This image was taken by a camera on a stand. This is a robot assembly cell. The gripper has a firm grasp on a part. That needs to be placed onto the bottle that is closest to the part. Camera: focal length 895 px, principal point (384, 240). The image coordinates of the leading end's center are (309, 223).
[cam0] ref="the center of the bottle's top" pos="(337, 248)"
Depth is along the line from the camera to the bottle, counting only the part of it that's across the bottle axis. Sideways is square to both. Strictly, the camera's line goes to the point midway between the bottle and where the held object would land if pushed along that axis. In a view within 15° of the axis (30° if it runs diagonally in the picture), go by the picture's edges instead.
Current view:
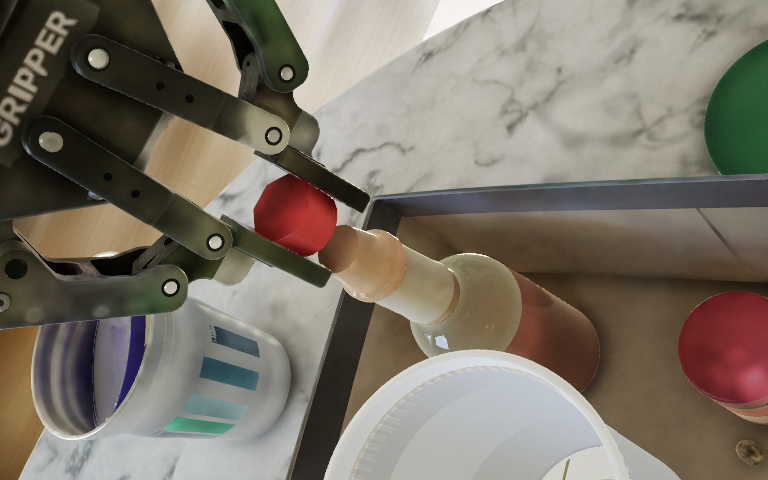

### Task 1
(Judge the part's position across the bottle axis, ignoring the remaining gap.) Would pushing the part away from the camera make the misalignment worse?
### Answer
Yes

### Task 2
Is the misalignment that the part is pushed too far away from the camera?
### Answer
Yes
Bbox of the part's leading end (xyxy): [282, 191, 337, 257]
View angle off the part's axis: 46°
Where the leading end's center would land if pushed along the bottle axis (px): (332, 235)
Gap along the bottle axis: 12.5 mm

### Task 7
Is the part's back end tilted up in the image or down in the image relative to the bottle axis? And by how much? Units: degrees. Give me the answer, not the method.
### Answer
Up, 1°
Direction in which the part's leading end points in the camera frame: [0.58, 0.32, 0.75]
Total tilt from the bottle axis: 1°
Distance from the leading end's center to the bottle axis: 6.0 mm
